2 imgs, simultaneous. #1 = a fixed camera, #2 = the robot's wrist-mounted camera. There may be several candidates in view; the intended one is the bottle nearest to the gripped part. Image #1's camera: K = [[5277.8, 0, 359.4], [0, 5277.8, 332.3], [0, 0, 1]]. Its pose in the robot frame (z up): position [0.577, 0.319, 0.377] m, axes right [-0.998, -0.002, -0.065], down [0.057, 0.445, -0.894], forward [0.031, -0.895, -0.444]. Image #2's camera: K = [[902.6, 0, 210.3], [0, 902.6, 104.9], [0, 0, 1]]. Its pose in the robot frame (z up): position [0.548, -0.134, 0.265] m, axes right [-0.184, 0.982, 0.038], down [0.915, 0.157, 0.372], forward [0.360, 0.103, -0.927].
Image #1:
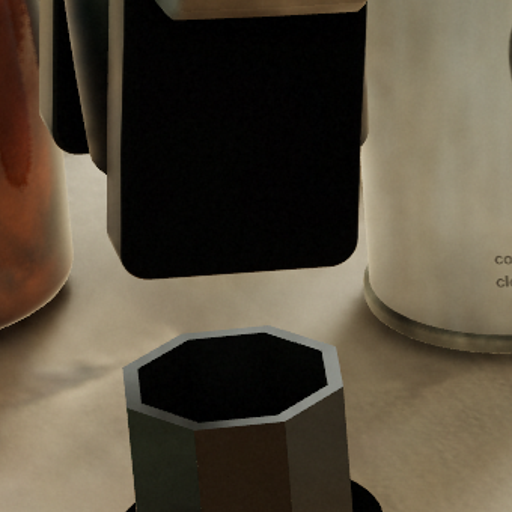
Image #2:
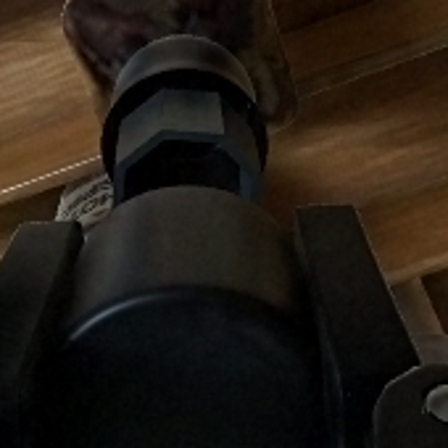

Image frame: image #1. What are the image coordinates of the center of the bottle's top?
[231, 376]
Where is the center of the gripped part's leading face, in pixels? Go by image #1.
[228, 137]
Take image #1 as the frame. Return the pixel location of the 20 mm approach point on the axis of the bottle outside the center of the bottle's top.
[215, 183]
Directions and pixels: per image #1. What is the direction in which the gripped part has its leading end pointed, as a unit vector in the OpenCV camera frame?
[0.07, 0.90, 0.43]
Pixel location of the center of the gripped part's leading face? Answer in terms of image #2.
[188, 288]
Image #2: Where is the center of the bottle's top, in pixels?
[186, 199]
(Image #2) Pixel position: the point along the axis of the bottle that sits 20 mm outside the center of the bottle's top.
[188, 279]
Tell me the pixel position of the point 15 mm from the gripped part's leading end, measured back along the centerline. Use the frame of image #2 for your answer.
[188, 376]
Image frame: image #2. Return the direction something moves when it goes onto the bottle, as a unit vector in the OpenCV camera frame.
[-0.04, -0.37, 0.93]
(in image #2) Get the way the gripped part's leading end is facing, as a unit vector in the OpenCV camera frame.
[-0.02, -0.37, 0.93]
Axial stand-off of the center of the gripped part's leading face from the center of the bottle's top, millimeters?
24.4 mm
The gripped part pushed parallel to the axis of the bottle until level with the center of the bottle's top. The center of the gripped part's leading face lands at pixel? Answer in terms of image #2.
[186, 188]
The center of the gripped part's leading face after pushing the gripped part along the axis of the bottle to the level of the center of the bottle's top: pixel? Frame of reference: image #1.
[248, 374]
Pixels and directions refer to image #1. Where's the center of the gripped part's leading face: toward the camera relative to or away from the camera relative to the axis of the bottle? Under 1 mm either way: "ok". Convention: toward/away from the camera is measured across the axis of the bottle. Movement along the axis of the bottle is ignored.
ok
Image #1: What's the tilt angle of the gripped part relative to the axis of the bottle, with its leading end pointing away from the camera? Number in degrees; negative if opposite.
-1
